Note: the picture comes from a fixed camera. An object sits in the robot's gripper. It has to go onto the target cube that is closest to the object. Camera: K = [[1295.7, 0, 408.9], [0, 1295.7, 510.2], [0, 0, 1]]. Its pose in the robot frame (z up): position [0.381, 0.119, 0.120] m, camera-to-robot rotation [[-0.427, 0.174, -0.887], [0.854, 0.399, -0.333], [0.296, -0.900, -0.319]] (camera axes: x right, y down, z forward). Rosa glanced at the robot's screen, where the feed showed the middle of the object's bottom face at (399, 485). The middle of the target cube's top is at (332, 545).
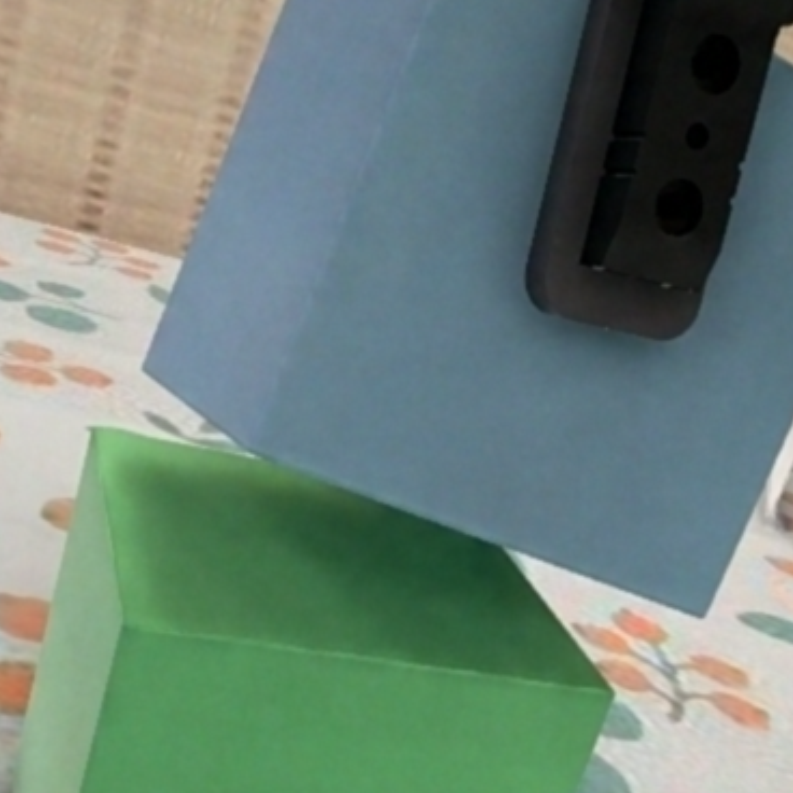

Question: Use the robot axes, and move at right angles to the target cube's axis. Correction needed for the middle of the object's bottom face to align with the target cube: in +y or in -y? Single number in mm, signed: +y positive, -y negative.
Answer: -7.3
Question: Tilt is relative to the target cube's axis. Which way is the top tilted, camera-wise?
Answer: Away from the camera.
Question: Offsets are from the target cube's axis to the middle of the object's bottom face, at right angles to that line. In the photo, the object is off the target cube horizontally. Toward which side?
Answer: The right side
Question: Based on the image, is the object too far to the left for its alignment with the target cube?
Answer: No
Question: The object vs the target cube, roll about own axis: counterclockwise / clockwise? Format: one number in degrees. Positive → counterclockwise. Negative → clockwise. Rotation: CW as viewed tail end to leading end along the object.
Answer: 2
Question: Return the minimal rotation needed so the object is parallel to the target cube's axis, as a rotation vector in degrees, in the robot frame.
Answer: [-1, 14, 0]
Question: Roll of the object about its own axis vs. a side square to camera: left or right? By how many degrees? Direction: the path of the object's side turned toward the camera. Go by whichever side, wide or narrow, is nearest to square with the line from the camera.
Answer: 25° right
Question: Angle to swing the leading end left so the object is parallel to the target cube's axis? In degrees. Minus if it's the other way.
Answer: -5
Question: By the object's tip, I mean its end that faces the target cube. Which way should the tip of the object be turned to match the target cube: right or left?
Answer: Right
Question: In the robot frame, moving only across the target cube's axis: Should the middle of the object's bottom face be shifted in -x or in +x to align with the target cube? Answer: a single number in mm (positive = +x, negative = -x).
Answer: 0.5
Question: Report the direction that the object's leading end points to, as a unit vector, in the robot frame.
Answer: [0.25, 0.01, -0.97]
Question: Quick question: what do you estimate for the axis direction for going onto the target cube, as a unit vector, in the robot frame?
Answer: [0.00, 0.00, -1.00]
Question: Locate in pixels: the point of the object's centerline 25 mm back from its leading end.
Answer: (463, 330)
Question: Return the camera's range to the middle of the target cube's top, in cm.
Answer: 20.1 cm
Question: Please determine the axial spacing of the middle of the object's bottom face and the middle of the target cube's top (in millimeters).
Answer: 13.3
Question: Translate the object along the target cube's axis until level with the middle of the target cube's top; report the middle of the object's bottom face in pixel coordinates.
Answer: (373, 564)
